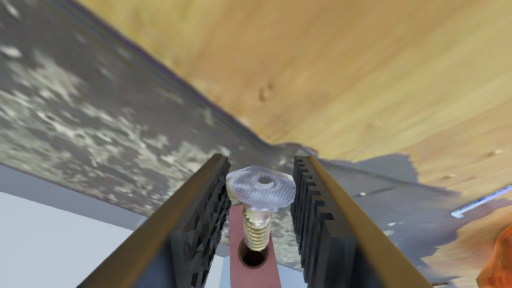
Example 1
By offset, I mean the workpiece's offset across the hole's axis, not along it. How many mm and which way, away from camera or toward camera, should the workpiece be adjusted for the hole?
1.6 mm away from the camera.
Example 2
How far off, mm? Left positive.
-2.1 mm
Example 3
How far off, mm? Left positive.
-2.1 mm
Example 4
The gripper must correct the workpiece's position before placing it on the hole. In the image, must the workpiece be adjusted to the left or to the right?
To the left
